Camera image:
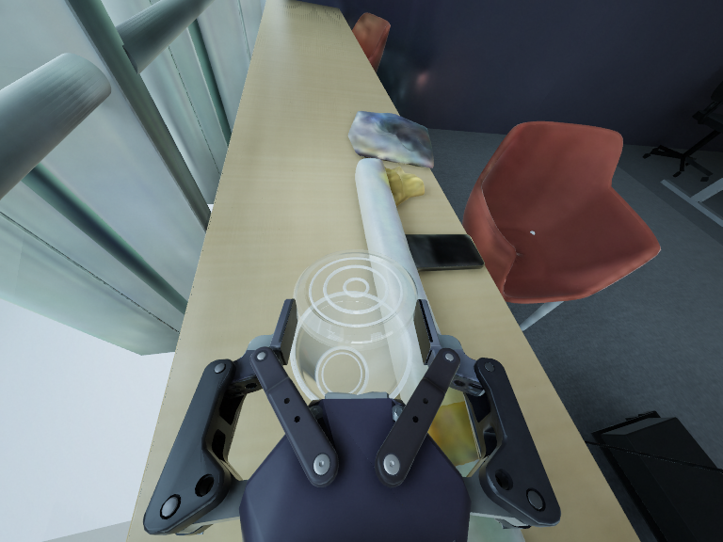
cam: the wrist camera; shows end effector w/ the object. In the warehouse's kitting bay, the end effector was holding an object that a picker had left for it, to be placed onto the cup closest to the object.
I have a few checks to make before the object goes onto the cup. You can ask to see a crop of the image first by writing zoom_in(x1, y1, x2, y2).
zoom_in(210, 170, 510, 470)
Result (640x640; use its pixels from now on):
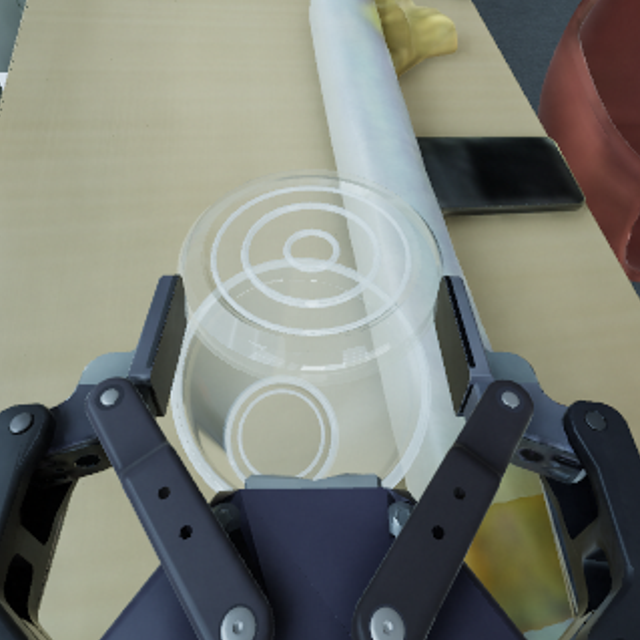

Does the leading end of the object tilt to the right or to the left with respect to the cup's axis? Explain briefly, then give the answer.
Leading end at (311, 264)
10 mm back along its center line: (311, 246)
If it were straight, that would be at (315, 251)
The difference has a component of 4.7 px to the left
At about 2.79 px/mm, that's 4.7 / 2.79 = 1.7 mm
Its back end leans asin(1.7 / 10) = 10° that way, so its leading end points to the right
=> Right

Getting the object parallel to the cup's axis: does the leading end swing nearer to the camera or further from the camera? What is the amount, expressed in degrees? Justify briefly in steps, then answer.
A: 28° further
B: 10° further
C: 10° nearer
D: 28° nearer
Leading end at (311, 264)
10 mm back along its center line: (311, 246)
If it were straight, that would be at (315, 251)
The difference has a component of 4.4 px further from the camera
At about 2.4 px/mm, that's 4.4 / 2.4 = 1.8 mm
Its back end leans asin(1.8 / 10) = 10° that way, so its leading end points nearer to the camera
=> B

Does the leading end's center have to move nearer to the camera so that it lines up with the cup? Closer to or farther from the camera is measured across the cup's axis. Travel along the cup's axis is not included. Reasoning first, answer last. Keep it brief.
Leading end at (311, 264), cup at (306, 370)
Gap along the axis ≈ 14.8 mm
Pushed straight on, it lands at (306, 282)
Its miss has a component of 84.0 px further from the camera
Scale that way ≈ 2.51 px/mm
Offset = 84.0 / 2.51 = 33.5 mm
=> Yes
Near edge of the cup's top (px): (263, 518)
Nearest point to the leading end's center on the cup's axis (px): (311, 357)
